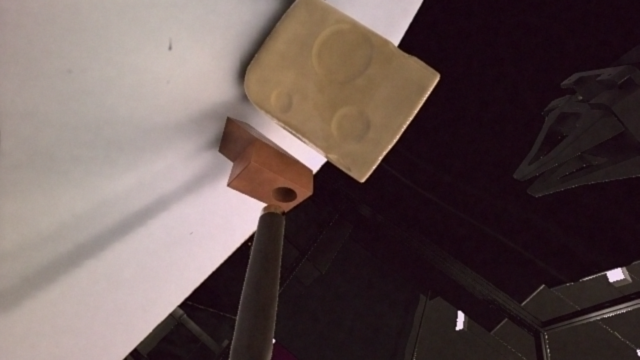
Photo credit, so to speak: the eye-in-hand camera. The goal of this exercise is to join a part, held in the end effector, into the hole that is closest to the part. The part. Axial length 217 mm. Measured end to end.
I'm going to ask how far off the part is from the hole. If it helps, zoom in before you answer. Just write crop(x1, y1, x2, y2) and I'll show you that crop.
crop(180, 170, 340, 330)
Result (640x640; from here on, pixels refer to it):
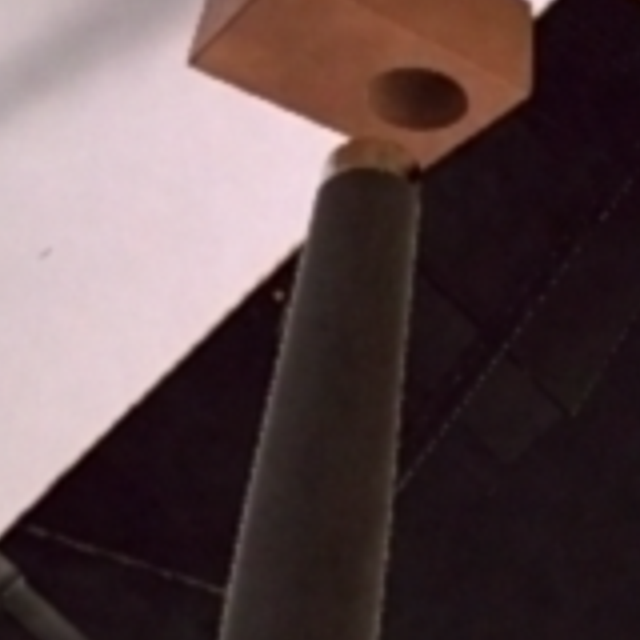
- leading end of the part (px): (373, 169)
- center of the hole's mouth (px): (417, 100)
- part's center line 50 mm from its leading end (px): (343, 402)
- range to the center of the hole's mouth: 20.7 cm
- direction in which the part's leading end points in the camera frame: [-0.06, -0.59, 0.81]
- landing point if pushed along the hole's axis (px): (383, 97)
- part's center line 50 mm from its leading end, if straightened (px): (334, 441)
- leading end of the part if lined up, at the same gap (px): (408, 172)
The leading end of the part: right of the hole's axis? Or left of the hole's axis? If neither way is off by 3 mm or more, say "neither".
left
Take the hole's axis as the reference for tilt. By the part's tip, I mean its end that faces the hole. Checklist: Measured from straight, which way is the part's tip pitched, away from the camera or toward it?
The tip is pitched 15° away from the camera.
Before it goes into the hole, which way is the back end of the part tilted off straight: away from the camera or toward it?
The back end is tilted 15° toward the camera.
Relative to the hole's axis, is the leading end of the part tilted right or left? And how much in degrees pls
left, 1 degree
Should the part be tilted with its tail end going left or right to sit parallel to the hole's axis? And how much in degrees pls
left, 1 degree
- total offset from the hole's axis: 6.6 mm
